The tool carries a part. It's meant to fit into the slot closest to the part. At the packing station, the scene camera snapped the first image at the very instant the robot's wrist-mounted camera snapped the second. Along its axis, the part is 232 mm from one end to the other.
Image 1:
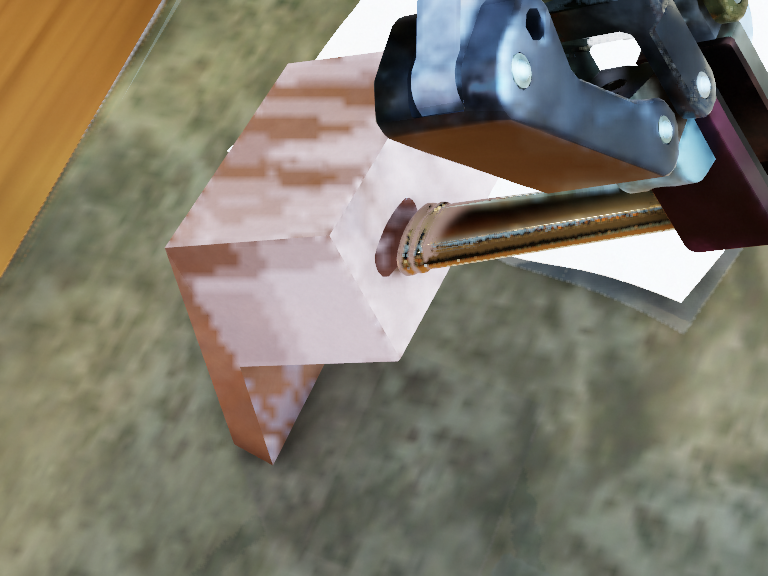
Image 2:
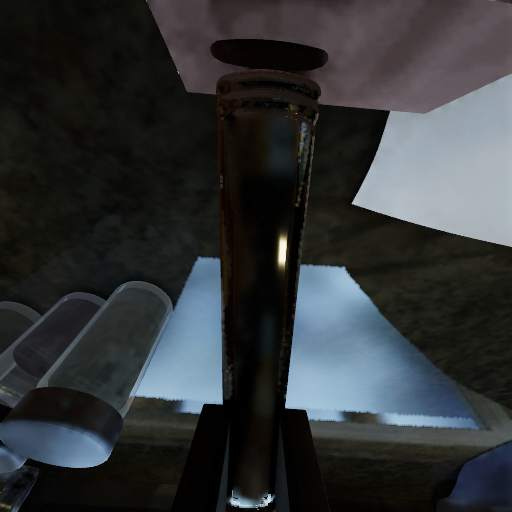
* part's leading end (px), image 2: [269, 76]
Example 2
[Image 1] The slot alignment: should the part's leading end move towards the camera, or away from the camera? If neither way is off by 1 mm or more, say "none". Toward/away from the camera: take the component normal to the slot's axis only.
towards
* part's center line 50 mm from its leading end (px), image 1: [596, 213]
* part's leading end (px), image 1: [410, 240]
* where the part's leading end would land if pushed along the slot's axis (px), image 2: [270, 61]
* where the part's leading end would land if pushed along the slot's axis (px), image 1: [400, 241]
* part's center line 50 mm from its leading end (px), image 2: [258, 313]
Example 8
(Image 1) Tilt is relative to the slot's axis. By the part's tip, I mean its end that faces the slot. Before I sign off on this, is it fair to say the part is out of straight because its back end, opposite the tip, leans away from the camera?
No
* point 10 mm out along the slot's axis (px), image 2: [266, 113]
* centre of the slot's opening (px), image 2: [269, 56]
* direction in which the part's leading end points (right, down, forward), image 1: [-0.79, 0.11, 0.60]
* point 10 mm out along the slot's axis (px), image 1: [433, 234]
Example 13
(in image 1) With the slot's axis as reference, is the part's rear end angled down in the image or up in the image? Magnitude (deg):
up, 4°
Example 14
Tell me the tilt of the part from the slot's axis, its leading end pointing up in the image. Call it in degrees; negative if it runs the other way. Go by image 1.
-4
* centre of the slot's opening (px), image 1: [396, 237]
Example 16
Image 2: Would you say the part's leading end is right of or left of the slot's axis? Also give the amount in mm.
right, 0.2 mm
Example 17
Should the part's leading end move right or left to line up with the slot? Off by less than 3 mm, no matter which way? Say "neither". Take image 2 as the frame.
neither
